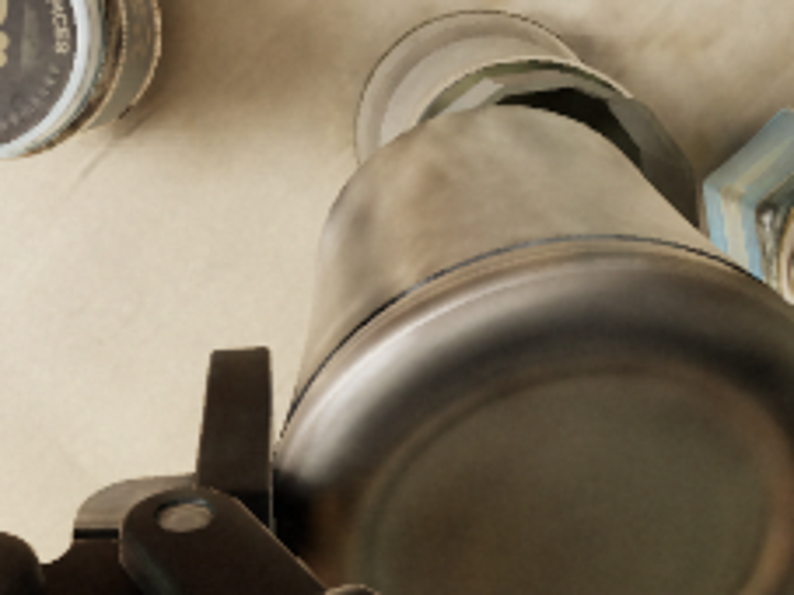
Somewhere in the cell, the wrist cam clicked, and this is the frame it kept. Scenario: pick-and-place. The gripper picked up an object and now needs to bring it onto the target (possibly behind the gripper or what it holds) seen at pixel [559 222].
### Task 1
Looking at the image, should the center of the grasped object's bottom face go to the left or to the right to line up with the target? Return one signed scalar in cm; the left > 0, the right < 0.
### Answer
-1.08
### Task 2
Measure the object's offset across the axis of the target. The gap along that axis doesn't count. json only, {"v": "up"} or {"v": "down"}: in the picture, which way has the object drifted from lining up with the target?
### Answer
{"v": "down"}
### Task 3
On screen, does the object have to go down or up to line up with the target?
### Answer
Up
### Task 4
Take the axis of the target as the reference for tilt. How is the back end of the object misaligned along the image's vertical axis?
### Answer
Tilted down
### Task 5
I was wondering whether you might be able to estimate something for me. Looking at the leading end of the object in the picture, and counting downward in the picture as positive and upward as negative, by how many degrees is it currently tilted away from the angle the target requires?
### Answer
-18°
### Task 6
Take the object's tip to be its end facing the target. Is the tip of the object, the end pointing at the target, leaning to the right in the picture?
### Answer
No
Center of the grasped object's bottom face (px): (490, 265)
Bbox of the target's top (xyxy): [414, 76, 700, 366]
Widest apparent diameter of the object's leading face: 349 px
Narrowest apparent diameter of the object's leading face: 301 px
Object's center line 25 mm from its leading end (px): (521, 361)
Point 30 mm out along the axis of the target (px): (589, 255)
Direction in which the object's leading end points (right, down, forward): [-0.04, -0.49, 0.87]
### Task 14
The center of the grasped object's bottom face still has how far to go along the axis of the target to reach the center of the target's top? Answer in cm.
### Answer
Unclear when looking along the axis: roughly 0.00 to 1.80 cm. A side view would help.
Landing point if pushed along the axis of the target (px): (484, 253)
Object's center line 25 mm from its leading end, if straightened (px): (505, 300)
